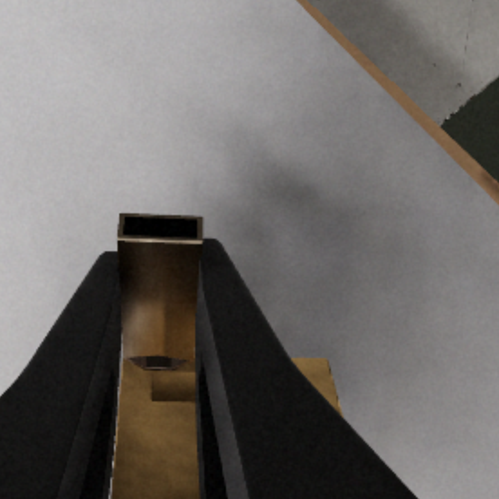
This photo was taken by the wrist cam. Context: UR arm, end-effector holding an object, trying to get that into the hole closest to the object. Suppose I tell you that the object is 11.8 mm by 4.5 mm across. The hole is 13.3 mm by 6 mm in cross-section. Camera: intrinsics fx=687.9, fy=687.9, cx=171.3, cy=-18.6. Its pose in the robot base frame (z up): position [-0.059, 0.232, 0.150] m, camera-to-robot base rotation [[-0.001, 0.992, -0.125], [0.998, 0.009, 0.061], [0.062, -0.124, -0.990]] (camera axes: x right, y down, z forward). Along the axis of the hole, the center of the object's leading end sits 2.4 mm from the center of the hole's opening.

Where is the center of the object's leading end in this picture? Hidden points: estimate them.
[158, 357]
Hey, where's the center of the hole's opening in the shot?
[190, 386]
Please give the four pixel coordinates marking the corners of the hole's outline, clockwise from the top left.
[151, 371], [229, 372], [231, 403], [150, 401]
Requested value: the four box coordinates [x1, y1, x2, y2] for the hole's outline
[150, 371, 231, 403]
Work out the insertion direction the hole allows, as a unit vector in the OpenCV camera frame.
[-0.03, 0.96, 0.29]
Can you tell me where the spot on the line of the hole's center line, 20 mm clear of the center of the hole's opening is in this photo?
[195, 287]
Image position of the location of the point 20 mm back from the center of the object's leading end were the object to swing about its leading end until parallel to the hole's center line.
[161, 259]
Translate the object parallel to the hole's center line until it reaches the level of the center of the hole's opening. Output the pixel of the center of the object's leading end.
[158, 369]
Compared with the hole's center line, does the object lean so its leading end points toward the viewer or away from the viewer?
Away
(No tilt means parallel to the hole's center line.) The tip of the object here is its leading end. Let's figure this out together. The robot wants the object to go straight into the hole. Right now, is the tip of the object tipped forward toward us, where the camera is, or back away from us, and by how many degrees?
Back away from us, 19 degrees.
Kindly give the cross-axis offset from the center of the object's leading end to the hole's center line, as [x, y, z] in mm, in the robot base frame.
[1.5, 5.3, 3.4]
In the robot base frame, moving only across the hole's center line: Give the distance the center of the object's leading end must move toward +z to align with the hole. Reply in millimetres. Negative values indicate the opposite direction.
3.4
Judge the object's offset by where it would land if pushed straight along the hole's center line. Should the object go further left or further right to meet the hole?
right
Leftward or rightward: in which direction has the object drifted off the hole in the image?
Leftward
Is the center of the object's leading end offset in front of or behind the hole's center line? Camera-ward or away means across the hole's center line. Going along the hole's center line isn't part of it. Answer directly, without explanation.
Behind
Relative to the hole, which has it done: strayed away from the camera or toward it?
away
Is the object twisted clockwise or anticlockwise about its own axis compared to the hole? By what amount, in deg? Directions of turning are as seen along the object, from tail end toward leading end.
2 degrees clockwise
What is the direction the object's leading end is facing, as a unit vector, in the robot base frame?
[0.73, 0.03, -0.69]
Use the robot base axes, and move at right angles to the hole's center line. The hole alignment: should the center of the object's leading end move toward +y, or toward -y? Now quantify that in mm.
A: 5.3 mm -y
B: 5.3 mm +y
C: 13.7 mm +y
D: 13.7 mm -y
B
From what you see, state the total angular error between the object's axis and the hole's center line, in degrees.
19
